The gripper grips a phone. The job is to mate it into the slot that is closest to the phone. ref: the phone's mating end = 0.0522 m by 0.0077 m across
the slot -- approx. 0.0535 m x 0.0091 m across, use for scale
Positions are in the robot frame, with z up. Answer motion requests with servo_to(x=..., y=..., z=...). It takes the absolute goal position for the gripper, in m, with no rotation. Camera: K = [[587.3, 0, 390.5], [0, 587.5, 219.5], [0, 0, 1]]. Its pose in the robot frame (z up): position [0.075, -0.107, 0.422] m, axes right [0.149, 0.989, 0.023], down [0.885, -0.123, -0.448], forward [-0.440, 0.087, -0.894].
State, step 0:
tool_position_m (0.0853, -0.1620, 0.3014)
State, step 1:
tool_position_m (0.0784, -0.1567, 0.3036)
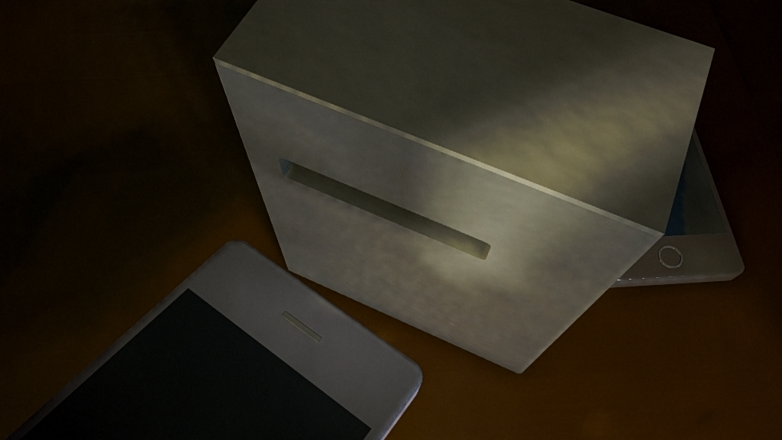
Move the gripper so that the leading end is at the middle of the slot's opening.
servo_to(x=0.0565, y=-0.1422, z=0.3038)
